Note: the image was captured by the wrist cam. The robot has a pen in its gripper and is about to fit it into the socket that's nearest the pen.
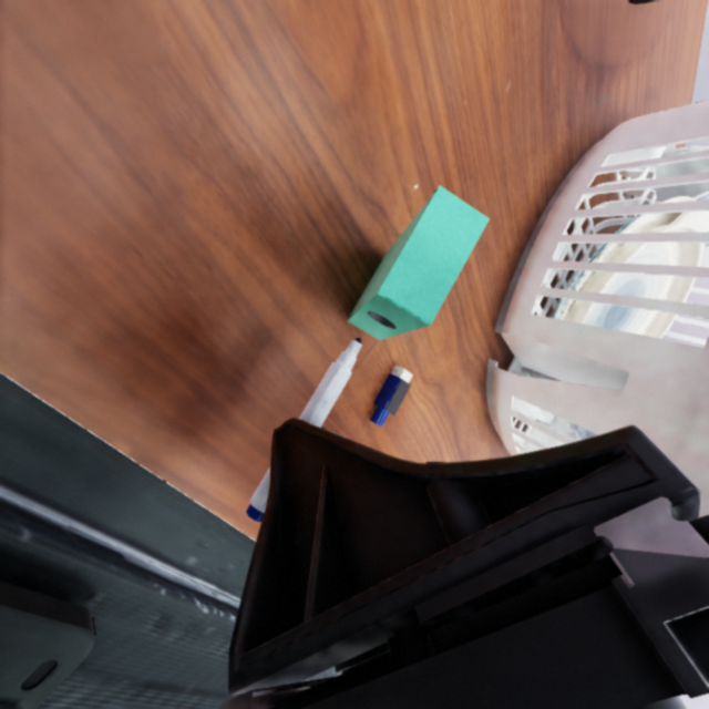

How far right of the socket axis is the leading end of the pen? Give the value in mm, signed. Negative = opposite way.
-5
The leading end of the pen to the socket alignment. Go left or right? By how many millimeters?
5 mm right
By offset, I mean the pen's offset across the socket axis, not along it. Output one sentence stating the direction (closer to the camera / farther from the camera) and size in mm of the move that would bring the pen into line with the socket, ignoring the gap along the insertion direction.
Move it 4 mm closer to the camera.
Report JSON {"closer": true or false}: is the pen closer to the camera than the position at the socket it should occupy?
{"closer": false}
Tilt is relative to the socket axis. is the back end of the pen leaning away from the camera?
no
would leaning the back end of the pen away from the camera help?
yes
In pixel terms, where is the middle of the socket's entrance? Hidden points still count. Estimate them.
(381, 320)
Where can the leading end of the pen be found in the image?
(359, 338)
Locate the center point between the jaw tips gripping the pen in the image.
(312, 419)
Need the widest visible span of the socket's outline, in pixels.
29
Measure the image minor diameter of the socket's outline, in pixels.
6
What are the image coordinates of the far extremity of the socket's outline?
(380, 322)
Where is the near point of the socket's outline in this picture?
(383, 317)
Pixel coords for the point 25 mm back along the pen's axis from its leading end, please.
(330, 387)
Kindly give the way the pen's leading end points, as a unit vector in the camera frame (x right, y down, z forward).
[0.50, -0.85, 0.16]
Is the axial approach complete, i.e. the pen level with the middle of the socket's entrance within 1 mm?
No
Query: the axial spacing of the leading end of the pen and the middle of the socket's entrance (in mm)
11
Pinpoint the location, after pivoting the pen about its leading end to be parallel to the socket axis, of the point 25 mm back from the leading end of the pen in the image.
(331, 387)
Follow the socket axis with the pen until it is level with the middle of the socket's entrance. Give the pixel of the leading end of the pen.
(371, 317)
